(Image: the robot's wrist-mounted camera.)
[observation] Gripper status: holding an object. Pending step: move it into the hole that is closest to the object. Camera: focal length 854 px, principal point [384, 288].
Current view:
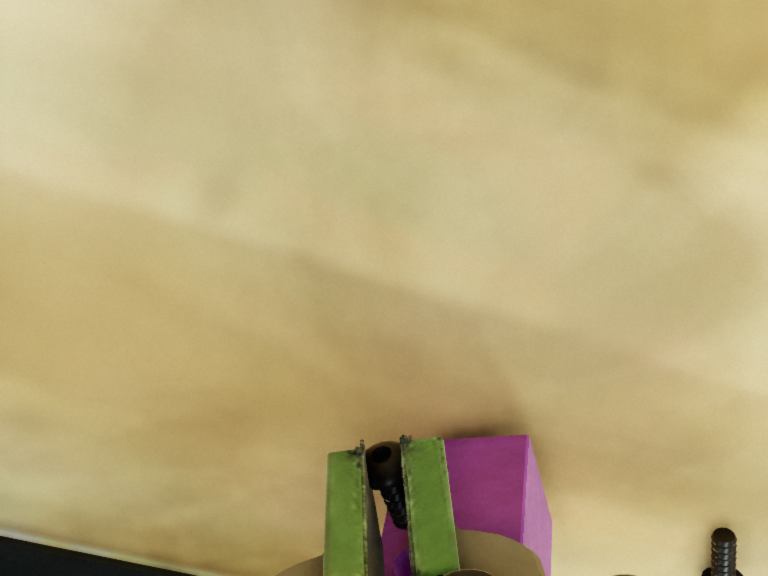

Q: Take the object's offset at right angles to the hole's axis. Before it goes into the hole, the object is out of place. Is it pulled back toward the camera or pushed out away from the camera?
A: Pushed out
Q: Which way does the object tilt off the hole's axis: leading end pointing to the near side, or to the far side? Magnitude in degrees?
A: Far side, 1°
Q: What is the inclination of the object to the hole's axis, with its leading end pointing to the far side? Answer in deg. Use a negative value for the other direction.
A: 1
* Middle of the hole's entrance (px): [411, 564]
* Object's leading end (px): [408, 519]
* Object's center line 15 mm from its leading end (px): [387, 470]
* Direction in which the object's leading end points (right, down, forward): [0.27, 0.77, 0.58]
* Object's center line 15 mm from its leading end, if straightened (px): [387, 469]
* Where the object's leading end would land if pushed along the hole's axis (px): [416, 538]
